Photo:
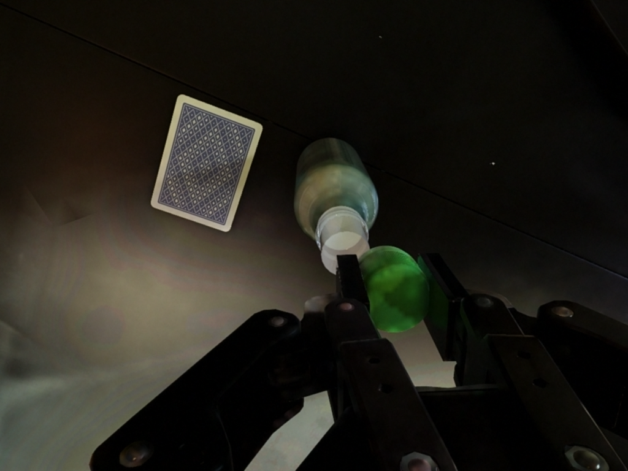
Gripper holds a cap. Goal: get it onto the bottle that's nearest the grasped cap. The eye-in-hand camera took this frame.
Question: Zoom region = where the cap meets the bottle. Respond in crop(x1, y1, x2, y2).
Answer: crop(280, 180, 470, 370)
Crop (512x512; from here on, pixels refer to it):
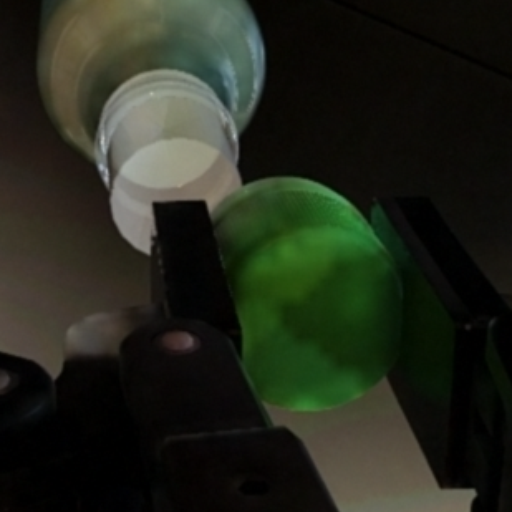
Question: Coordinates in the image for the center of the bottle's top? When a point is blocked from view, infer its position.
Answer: (176, 200)
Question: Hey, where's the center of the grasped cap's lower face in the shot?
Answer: (280, 261)
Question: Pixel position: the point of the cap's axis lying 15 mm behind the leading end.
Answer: (300, 299)
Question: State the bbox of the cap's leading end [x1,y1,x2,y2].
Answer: [192, 176, 367, 343]
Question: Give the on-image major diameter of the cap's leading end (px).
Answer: 178
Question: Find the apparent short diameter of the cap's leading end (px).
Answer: 165
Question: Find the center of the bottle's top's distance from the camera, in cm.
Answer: 19.5 cm
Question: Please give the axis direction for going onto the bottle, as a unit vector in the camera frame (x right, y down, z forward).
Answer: [-0.01, -0.36, 0.93]
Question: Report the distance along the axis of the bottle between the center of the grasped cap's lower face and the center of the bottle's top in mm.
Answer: 21.0 mm
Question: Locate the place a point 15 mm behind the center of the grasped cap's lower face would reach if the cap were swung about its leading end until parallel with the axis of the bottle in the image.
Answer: (297, 312)
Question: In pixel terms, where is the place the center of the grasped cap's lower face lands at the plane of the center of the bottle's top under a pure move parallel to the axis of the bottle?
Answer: (259, 201)
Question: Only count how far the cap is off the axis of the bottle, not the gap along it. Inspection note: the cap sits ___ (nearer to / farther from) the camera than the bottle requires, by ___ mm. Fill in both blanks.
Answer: Farther from, 3.8 mm
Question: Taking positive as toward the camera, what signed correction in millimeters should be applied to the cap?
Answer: +3.8 mm
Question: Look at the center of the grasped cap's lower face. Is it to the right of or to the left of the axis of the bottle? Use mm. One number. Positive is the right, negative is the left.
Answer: +12.5
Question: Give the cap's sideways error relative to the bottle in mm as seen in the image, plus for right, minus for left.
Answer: +12.5 mm
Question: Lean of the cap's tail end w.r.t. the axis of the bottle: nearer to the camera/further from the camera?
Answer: Nearer
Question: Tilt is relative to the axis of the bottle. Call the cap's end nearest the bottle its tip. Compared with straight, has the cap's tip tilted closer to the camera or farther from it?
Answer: Farther from the camera.
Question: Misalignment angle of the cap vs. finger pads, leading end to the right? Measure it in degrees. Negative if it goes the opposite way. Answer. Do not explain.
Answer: 0
